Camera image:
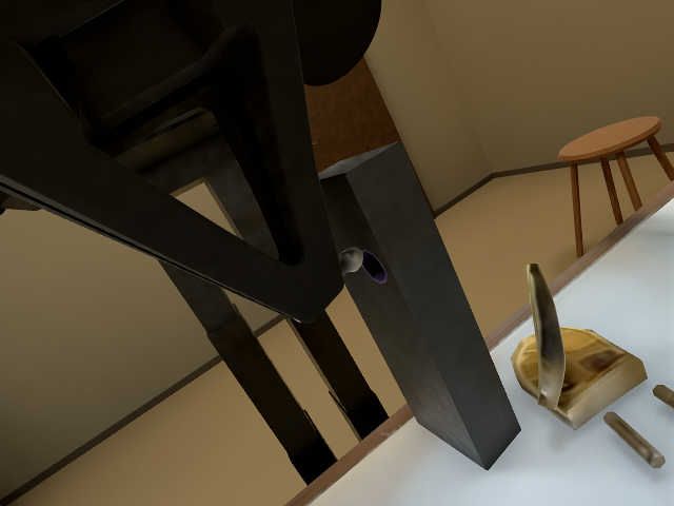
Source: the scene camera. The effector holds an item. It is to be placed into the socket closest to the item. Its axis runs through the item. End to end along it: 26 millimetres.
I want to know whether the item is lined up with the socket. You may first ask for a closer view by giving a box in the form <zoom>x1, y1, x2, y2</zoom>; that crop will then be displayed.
<zoom>300, 190, 430, 320</zoom>
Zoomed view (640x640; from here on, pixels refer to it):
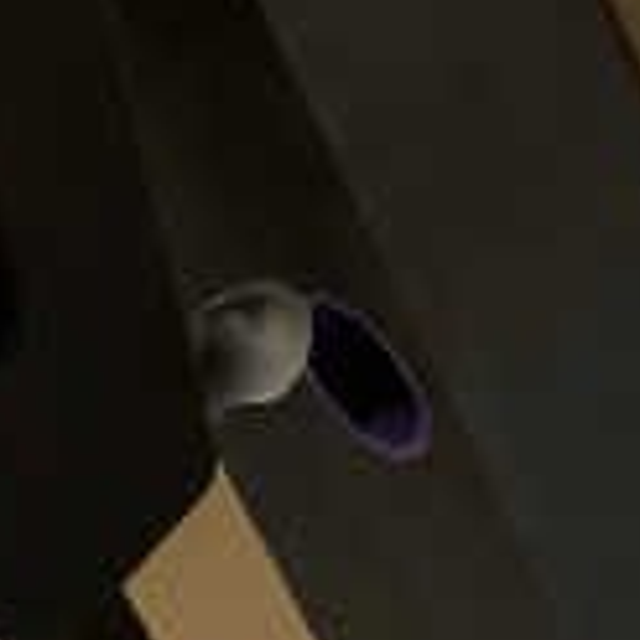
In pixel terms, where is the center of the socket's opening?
(358, 377)
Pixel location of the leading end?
(285, 305)
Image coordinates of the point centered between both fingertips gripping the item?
(103, 557)
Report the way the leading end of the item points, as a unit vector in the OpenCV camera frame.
[0.61, -0.63, 0.48]
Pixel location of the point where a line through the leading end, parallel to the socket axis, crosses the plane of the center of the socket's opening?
(319, 281)
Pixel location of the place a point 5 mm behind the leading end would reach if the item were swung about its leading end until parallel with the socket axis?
(220, 350)
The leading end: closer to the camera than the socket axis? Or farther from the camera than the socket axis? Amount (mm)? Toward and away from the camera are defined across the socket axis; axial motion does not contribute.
3 mm closer
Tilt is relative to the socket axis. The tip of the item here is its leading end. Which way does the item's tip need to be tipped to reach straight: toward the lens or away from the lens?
Toward the lens, by 7°.
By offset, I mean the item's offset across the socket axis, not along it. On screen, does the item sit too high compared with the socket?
Yes
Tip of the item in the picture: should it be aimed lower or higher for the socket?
lower
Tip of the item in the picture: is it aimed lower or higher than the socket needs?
higher
